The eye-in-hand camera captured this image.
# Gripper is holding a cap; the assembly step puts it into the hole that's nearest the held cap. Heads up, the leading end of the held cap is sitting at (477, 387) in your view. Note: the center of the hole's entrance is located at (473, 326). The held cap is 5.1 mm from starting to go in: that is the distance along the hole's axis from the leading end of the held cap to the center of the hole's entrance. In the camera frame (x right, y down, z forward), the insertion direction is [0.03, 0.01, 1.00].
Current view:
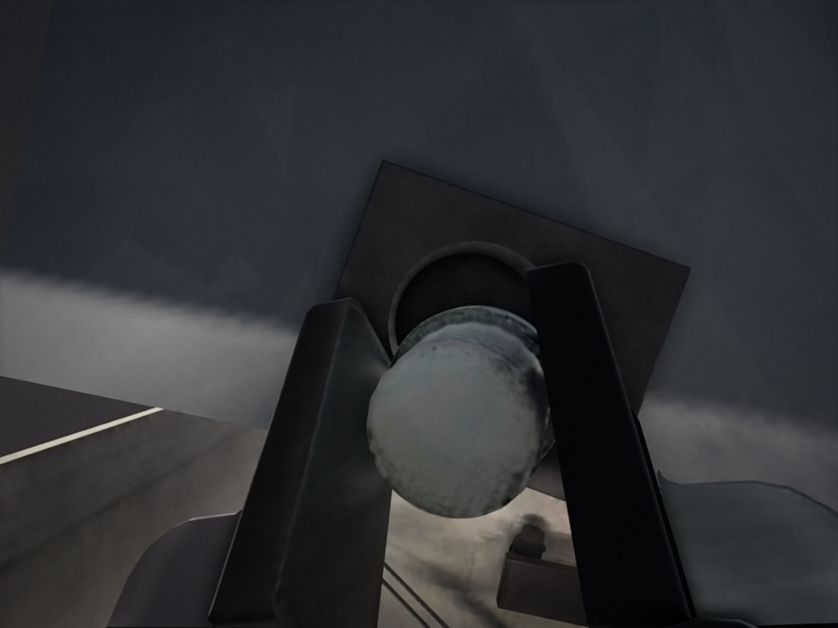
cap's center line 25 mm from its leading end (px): (450, 434)
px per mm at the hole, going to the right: 6.1
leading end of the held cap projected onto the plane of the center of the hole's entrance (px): (474, 383)

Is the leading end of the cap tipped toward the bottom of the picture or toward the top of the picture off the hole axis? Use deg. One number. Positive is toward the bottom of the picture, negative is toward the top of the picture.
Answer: -4

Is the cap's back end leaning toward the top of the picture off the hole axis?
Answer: no

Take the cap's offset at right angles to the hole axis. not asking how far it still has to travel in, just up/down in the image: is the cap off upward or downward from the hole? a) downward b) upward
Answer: a

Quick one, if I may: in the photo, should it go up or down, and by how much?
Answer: Up, 9 mm

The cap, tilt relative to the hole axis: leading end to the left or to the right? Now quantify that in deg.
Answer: right, 12 degrees

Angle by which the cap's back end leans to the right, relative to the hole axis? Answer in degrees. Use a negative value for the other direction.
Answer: -12
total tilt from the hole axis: 12 degrees
